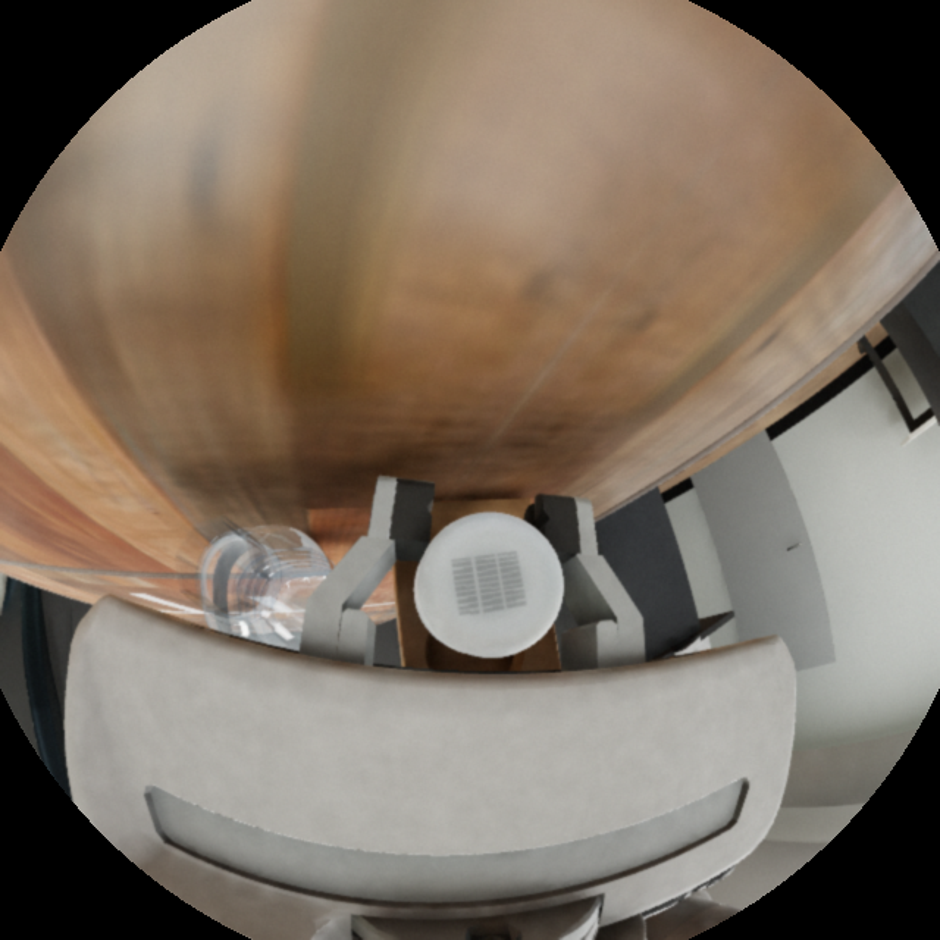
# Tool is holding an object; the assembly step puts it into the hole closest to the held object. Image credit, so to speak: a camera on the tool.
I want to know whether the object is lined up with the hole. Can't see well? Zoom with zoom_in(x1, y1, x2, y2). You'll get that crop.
zoom_in(260, 440, 580, 760)
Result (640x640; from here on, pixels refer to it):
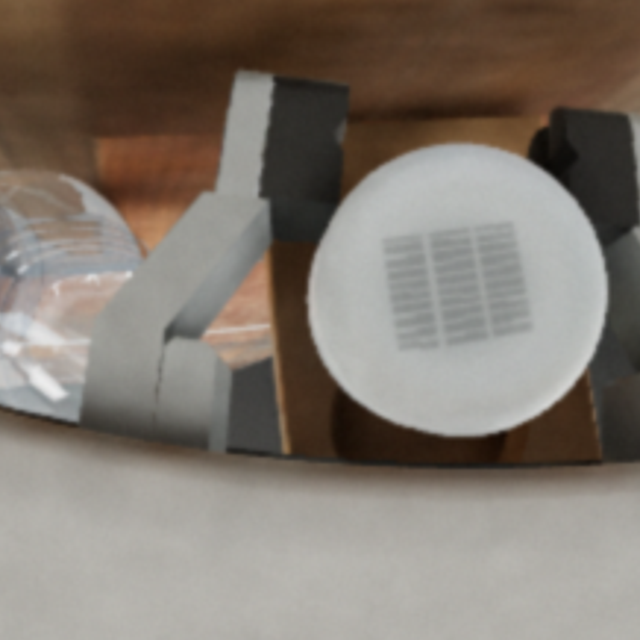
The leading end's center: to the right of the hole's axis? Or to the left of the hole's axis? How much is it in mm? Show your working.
Leading end at (437,300), hole at (433,421)
Gap along the axis ≈ 34.3 mm
Pushed straight in, it lands at (389,325)
Its miss has a component of 44.2 px left
Scale that way ≈ 5.64 px/mm
Offset = 44.2 / 5.64 = 7.8 mm
Answer: 7.8 mm left
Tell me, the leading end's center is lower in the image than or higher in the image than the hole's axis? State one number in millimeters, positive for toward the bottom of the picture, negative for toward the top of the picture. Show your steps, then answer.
Leading end at (437,300), hole at (433,421)
Gap along the axis ≈ 34.3 mm
Pushed straight in, it lands at (389,325)
Its miss has a component of 96.5 px toward the top of the picture
Scale that way ≈ 5.61 px/mm
Offset = 96.5 / 5.61 = 17.2 mm
Answer: -17.2
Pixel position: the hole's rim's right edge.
(529,418)
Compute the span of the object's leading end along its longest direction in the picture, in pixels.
252
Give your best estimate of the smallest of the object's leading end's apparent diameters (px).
247
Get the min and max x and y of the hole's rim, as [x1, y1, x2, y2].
[330, 323, 529, 519]
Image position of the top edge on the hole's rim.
(432,322)
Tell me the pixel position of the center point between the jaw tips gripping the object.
(447,105)
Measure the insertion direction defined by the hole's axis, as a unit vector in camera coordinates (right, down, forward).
[-0.22, 0.44, 0.87]
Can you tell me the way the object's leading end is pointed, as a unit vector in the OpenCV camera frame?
[-0.17, 0.41, 0.90]
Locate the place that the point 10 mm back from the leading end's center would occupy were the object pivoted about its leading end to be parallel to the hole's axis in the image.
(458,289)
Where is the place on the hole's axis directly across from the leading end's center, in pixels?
(497,429)
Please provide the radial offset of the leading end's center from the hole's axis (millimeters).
18.9
